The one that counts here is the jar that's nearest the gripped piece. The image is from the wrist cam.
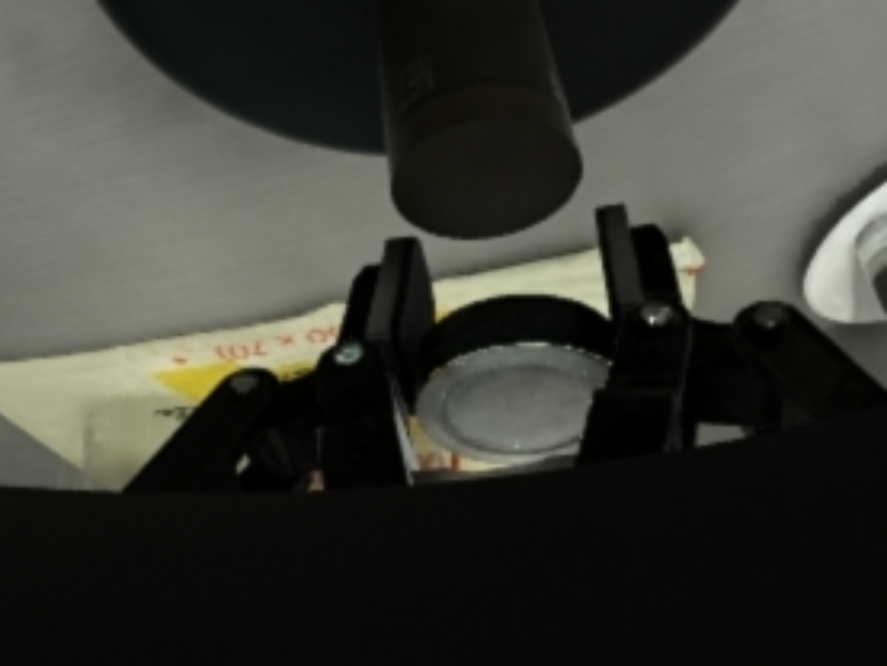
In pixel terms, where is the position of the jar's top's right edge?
[583, 165]

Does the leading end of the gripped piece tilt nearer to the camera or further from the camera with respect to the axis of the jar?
Further

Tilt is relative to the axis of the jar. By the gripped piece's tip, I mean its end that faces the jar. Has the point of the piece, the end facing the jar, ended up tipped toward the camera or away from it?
Away from it

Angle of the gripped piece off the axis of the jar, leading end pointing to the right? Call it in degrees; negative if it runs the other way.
6

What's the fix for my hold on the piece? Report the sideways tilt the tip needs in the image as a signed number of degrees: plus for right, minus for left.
-6°

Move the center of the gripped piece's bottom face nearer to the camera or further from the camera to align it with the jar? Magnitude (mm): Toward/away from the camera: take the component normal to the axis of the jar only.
14 mm nearer

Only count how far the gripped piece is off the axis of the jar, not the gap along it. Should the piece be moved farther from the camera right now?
No

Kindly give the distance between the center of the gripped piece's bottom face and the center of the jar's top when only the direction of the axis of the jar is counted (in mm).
34

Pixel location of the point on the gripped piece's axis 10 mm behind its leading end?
[522, 399]

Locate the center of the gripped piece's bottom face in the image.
[520, 359]

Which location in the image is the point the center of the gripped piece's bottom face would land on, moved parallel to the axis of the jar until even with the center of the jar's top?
[493, 223]

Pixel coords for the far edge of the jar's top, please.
[498, 239]

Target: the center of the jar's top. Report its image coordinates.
[487, 184]

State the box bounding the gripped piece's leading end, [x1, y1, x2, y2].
[417, 293, 622, 414]
